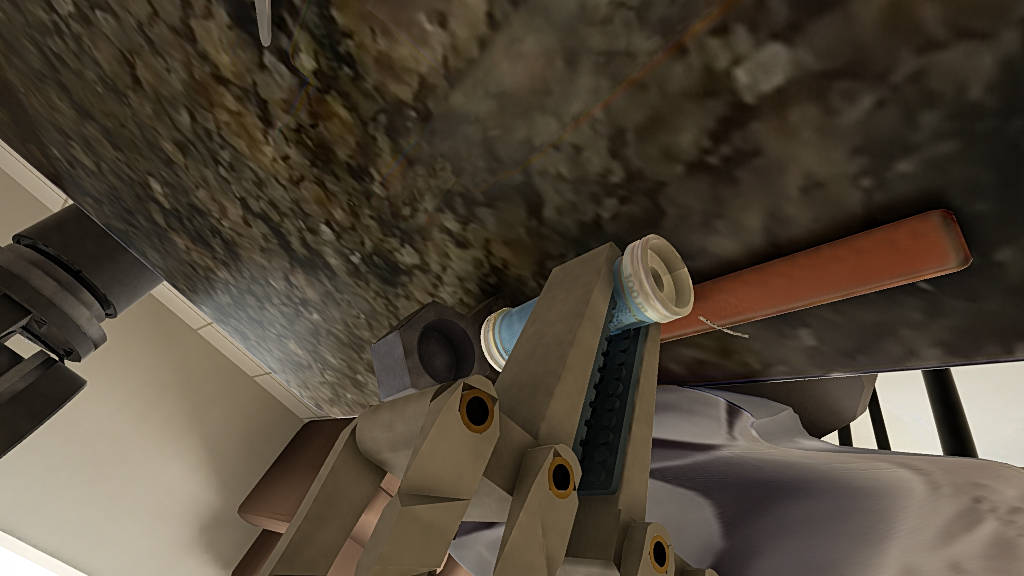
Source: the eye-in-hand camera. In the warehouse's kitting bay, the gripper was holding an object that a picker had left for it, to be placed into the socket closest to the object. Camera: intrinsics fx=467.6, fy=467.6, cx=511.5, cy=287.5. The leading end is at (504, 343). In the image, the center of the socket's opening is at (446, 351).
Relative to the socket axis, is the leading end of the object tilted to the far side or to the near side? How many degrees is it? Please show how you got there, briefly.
Leading end at (504, 343)
50 mm back along its center line: (632, 290)
If it were straight, that would be at (631, 289)
The difference has a component of 0.7 px to the far side
At about 2.11 px/mm, that's 0.7 / 2.11 = 0.3 mm
Its back end leans asin(0.3 / 50) = 0° that way
So: 0 degrees

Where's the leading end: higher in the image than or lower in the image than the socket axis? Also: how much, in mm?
5.3 mm lower

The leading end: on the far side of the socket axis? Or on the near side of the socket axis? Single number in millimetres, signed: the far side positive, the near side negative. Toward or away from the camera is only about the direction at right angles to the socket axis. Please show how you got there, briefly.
Leading end at (504, 343), socket at (446, 351)
Gap along the axis ≈ 11.8 mm
Pushed straight in, it lands at (482, 352)
Its miss has a component of 32.5 px to the far side
Scale that way ≈ 2.42 px/mm
Offset = 32.5 / 2.42 = 13.4 mm
So: 13.4

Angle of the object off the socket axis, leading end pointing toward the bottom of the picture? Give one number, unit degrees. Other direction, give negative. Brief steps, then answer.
Leading end at (504, 343)
50 mm back along its center line: (632, 290)
If it were straight, that would be at (631, 289)
The difference has a component of 1.4 px toward the bottom of the picture
At about 4.06 px/mm, that's 1.4 / 4.06 = 0.3 mm
Its back end leans asin(0.3 / 50) = 0° that way
So: 0
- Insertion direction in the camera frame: [-0.64, 0.35, 0.69]
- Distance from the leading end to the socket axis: 14.4 mm
